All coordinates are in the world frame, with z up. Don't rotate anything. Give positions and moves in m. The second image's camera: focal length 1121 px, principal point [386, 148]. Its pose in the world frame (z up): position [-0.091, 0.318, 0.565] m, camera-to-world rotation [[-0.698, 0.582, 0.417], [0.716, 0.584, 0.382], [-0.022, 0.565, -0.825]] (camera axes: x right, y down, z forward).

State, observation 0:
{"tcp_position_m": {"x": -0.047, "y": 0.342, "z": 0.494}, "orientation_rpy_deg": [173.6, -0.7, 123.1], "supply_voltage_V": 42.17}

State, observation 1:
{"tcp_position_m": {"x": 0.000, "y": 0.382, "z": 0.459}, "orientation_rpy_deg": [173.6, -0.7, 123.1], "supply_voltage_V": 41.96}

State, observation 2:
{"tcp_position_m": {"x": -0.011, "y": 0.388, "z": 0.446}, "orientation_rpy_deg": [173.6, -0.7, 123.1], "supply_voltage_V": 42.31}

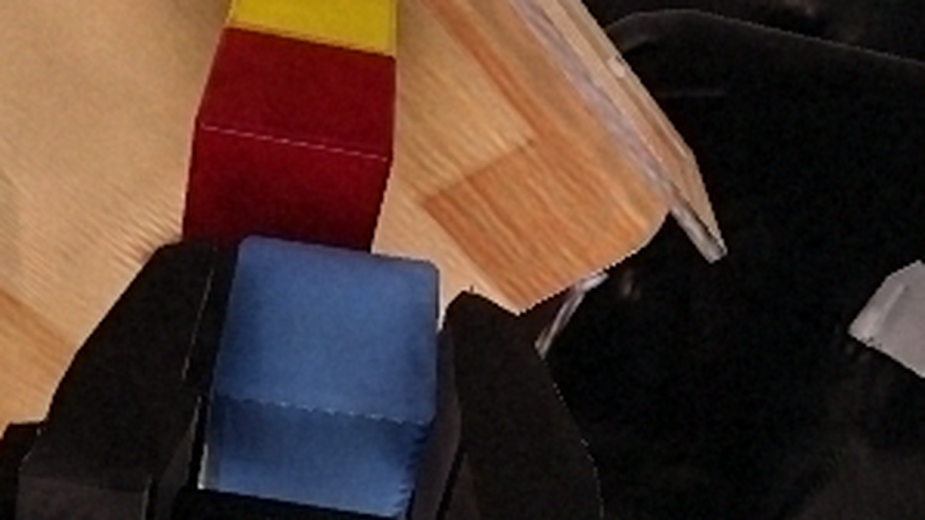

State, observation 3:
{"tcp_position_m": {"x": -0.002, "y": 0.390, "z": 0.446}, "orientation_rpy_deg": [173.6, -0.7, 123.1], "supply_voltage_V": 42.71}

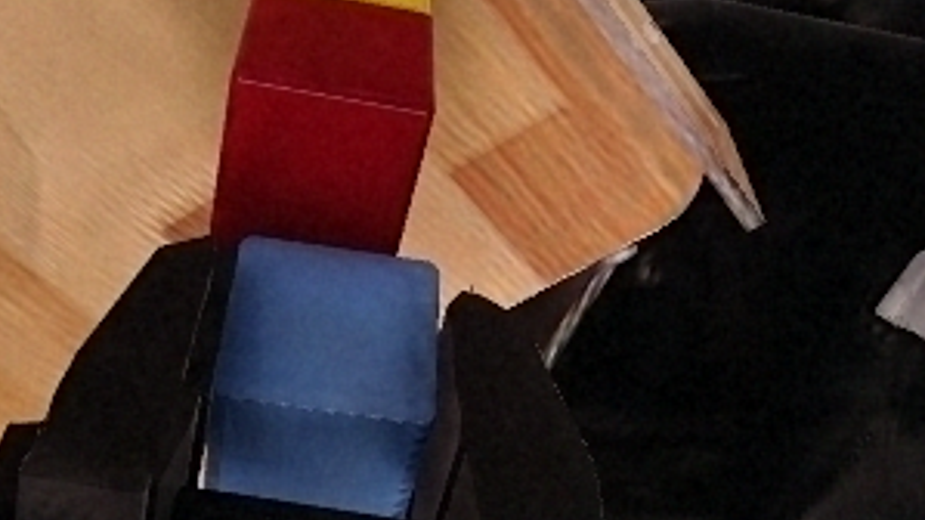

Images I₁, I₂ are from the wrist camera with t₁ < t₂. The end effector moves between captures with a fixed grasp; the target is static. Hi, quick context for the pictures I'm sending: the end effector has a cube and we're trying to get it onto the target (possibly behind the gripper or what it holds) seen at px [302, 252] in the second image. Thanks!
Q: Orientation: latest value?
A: [173.6, -0.7, 123.1]
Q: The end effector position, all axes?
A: {"x": -0.002, "y": 0.390, "z": 0.446}
